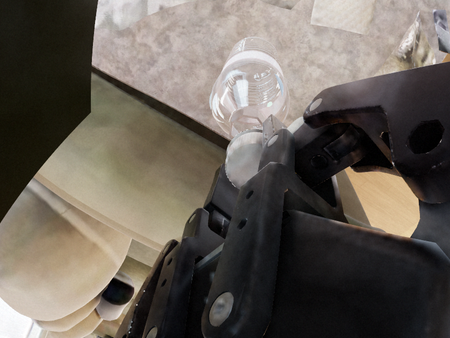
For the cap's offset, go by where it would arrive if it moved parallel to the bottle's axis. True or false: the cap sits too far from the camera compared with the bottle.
False
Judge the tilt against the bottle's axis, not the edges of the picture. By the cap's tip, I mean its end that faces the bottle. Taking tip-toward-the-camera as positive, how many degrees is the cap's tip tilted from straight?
-12 degrees
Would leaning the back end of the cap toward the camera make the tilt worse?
Yes
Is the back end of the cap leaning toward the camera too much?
Yes
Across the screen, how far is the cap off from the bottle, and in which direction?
5.3 mm to the right
